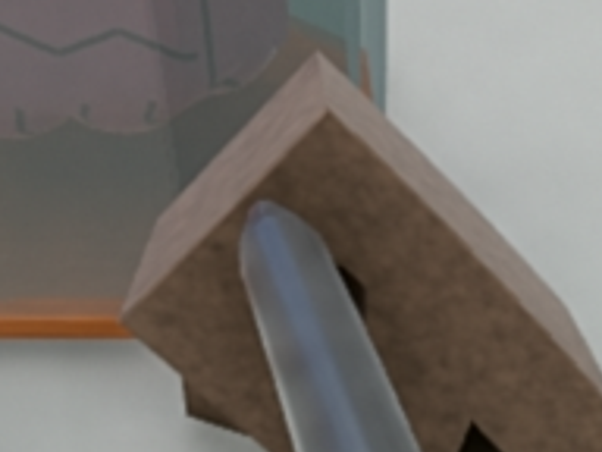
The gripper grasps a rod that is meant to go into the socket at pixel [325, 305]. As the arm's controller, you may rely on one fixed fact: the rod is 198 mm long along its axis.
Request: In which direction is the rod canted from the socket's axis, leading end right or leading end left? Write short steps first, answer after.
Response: Leading end at (262, 211)
20 mm back along its center line: (318, 350)
If it were straight, that would be at (252, 312)
The difference has a component of 66.3 px right
At about 15.88 px/mm, that's 66.3 / 15.88 = 4.2 mm
Its tail end leans asin(4.2 / 20) = 12° that way, so its leading end points left
Answer: Left

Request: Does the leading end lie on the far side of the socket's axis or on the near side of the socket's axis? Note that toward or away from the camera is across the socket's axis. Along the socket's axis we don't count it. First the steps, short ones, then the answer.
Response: Leading end at (262, 211), socket at (325, 305)
Gap along the axis ≈ 0.6 mm
Pushed straight in, it lands at (263, 209)
Its miss has a component of 95.2 px to the near side
Scale that way ≈ 11.49 px/mm
Offset = 95.2 / 11.49 = 8.3 mm
Answer: Near side

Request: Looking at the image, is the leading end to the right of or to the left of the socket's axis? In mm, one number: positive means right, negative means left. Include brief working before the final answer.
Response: Leading end at (262, 211), socket at (325, 305)
Gap along the axis ≈ 0.6 mm
Pushed straight in, it lands at (263, 209)
Its miss has a component of 63.0 px left
Scale that way ≈ 12.12 px/mm
Offset = 63.0 / 12.12 = 5.2 mm
Answer: -5.2

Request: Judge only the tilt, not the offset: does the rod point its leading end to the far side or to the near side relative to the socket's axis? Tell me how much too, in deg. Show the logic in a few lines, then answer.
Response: Leading end at (262, 211)
20 mm back along its center line: (318, 350)
If it were straight, that would be at (252, 312)
The difference has a component of 41.1 px to the far side
At about 14.62 px/mm, that's 41.1 / 14.62 = 2.8 mm
Its tail end leans asin(2.8 / 20) = 8° that way, so its leading end points to the near side
Answer: Near side, 8°
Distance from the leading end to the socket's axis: 9.8 mm
